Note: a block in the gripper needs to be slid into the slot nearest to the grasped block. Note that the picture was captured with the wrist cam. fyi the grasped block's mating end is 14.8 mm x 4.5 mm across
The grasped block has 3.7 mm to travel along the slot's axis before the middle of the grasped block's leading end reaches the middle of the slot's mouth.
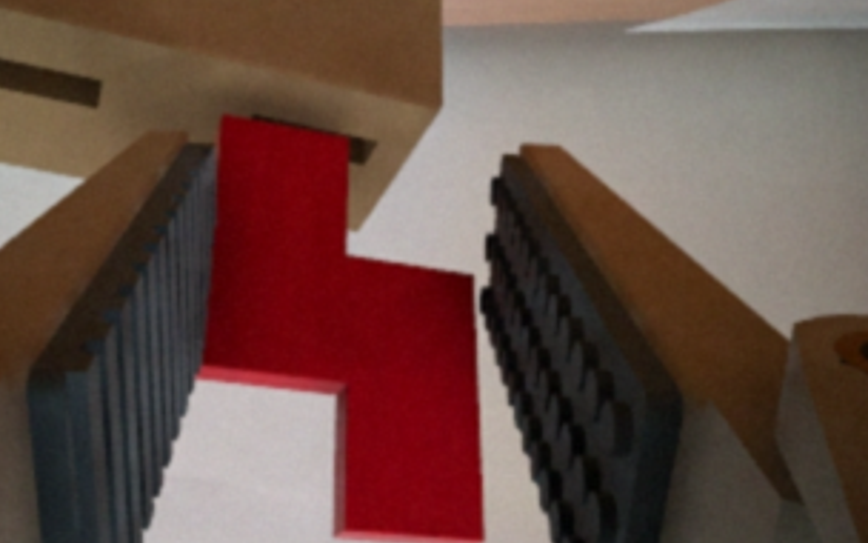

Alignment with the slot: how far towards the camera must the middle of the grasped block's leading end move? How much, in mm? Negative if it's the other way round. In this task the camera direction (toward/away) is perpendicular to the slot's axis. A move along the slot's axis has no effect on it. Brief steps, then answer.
Leading end at (282, 135), slot at (310, 140)
Gap along the axis ≈ 3.7 mm
Pushed straight in, it lands at (284, 109)
Its miss has a component of 29.1 px nearer to the camera
Scale that way ≈ 5.05 px/mm
Offset = 29.1 / 5.05 = 5.8 mm
Final answer: -5.8

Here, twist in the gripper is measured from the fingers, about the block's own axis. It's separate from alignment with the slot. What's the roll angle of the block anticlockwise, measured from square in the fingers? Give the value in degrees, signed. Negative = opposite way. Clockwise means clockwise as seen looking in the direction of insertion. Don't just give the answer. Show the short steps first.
Across its leading end, its midline runs from (218, 123) to (344, 147)
Square in the fingers, that would run from (217, 133) to (346, 137)
So it's rolled about 16° clockwise
Final answer: -16

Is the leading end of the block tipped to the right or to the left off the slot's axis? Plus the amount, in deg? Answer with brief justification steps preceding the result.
Leading end at (282, 135)
30 mm back along its center line: (269, 383)
If it were straight, that would be at (264, 379)
The difference has a component of 5.3 px to the right
At about 9.86 px/mm, that's 5.3 / 9.86 = 0.5 mm
Its back end leans asin(0.5 / 30) = 1° that way, so its leading end points to the left
Final answer: Left, 1 deg

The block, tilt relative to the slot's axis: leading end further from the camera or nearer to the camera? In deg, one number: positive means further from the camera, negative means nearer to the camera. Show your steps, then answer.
If it were straight, the block would be seen about 54° from end-on
It's seen about 56° from end-on
Its back end leans 56 - 54 = 2° further from the camera, so its leading end points nearer to the camera
Final answer: -2

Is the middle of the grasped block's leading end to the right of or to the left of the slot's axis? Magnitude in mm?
Left, 3.3 mm

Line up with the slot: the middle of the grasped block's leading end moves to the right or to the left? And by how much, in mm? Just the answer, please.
Right, 3.3 mm
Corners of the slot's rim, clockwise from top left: (252, 113), (378, 141), (364, 165), (242, 139)
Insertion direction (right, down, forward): [0.03, -0.90, 0.44]
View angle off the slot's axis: 55 deg
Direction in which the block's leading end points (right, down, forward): [0.02, -0.91, 0.41]
